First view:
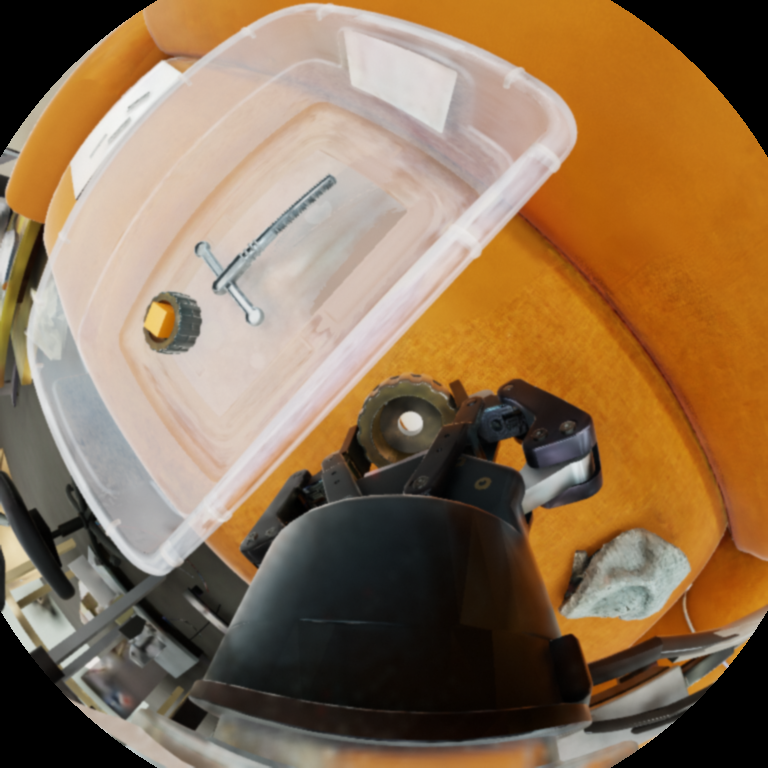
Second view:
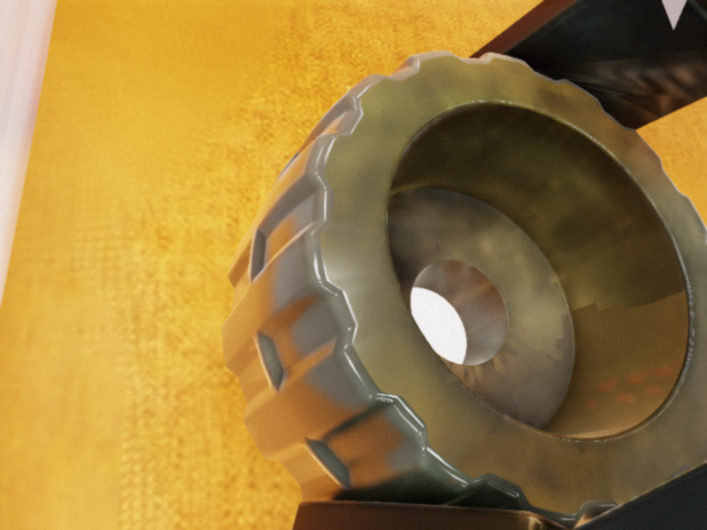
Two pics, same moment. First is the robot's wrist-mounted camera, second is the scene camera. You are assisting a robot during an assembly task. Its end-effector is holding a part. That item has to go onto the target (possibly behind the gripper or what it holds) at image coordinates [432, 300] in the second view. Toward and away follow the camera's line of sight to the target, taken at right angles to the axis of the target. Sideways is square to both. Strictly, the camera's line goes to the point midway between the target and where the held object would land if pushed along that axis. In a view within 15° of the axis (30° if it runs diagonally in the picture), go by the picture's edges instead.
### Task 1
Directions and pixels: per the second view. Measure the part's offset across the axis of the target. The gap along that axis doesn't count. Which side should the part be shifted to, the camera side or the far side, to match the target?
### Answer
The far side, 8 mm.

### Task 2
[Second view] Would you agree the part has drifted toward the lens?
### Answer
Yes

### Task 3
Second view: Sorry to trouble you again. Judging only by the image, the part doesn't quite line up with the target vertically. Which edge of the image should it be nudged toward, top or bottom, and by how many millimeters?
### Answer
Top, 3 mm

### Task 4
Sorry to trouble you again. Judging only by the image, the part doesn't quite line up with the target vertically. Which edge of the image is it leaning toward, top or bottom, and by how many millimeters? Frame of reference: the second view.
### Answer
Bottom, 3 mm

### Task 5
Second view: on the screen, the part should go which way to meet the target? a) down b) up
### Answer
b

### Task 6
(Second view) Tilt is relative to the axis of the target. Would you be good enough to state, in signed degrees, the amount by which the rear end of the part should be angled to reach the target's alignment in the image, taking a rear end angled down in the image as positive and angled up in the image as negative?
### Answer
-1.7°

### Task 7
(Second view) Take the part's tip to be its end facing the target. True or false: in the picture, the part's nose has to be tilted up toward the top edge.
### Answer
False

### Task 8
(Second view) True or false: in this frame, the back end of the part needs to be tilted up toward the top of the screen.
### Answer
True
